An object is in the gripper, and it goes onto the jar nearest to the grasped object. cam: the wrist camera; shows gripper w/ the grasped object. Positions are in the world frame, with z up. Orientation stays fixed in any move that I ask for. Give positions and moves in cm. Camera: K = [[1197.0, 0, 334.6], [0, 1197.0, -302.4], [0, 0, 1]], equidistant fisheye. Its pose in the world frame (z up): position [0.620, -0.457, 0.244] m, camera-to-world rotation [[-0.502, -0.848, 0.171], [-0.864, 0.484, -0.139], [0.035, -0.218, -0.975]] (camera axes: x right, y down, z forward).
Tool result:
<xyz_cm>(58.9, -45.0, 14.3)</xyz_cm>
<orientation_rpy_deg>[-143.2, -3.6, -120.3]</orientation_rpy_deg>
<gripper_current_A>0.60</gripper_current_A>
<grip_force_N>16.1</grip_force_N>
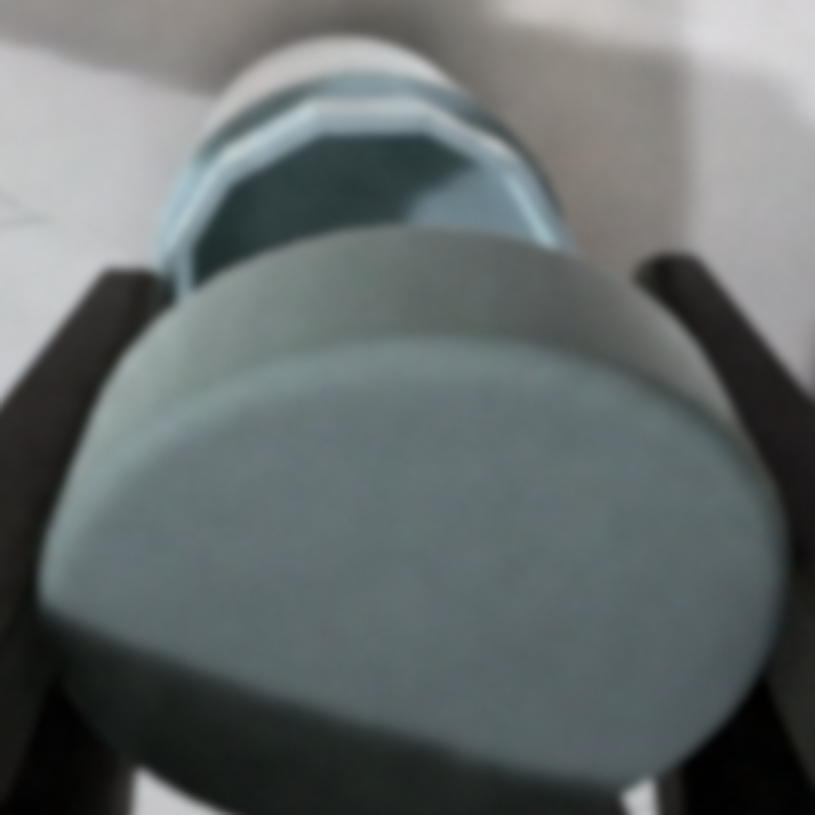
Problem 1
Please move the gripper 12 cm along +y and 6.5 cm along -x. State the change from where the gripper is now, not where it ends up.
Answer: (-6.5, 12.0, 0.0)
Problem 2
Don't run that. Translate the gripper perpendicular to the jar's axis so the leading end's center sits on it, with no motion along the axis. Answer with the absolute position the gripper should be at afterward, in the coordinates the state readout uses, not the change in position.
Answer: (59.4, -45.2, 14.3)
